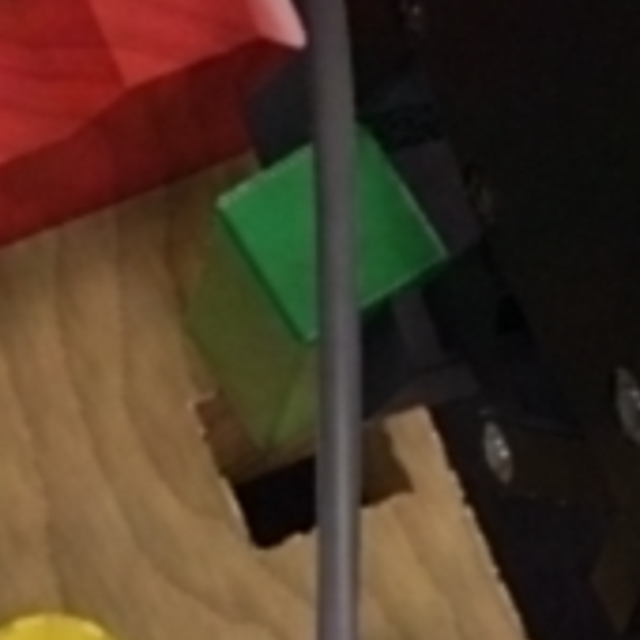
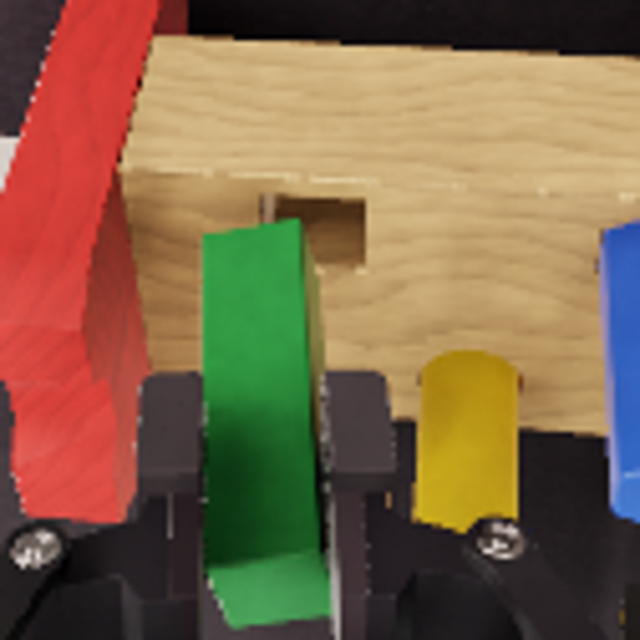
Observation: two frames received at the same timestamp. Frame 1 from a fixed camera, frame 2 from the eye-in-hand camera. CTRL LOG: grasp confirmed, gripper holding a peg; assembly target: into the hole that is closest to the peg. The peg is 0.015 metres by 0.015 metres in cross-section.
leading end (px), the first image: [289, 349]
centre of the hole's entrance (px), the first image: [301, 446]
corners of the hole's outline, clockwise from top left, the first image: [191, 403], [346, 342], [411, 489], [256, 551]
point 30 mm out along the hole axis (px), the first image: [304, 340]
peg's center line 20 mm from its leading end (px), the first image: [304, 307]
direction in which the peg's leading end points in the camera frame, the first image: [-0.08, 0.15, 0.99]
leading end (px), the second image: [261, 254]
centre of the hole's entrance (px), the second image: [313, 233]
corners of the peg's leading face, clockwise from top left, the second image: [199, 230], [300, 213], [320, 278], [223, 294]
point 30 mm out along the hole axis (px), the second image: [292, 398]
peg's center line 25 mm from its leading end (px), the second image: [266, 395]
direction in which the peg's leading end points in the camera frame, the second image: [-0.01, -0.67, 0.74]
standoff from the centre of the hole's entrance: 6.4 mm
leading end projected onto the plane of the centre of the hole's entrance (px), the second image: [266, 222]
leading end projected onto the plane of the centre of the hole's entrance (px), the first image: [289, 371]
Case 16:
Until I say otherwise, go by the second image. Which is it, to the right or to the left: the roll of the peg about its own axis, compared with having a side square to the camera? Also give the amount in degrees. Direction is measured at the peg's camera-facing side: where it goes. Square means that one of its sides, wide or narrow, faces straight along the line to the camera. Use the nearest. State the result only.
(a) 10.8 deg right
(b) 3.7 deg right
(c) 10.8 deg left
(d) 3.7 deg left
c
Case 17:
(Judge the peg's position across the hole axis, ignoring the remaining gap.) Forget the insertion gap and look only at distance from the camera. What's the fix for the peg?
Move it away from the camera.
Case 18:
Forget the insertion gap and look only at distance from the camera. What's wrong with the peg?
Too close to the camera.
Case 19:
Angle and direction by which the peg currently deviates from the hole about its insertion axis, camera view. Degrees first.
9.8° counterclockwise
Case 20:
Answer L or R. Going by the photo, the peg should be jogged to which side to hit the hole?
R
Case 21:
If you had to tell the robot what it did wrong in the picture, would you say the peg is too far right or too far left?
I'd say it's too far left.
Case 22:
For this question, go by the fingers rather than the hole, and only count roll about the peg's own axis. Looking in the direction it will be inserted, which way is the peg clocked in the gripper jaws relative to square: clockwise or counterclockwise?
Counterclockwise
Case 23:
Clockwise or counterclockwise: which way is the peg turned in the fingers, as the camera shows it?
counterclockwise
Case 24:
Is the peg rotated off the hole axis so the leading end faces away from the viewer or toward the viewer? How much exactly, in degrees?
1.1 deg away
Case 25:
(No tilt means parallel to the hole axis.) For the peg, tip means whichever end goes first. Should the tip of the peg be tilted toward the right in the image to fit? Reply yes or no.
yes
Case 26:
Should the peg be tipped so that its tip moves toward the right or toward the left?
Its tip should move toward the right.
